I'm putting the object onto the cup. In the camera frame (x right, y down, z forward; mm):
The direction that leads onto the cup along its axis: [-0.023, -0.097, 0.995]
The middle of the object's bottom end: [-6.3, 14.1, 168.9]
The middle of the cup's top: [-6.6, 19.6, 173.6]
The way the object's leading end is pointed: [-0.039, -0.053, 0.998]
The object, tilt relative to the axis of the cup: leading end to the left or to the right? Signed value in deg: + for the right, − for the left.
-1.0
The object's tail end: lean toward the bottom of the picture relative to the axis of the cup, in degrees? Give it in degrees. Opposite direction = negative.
-2.6
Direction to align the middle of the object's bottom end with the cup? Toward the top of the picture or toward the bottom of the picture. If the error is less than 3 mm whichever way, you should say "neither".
down
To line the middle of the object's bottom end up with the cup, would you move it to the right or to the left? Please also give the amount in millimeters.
0 mm
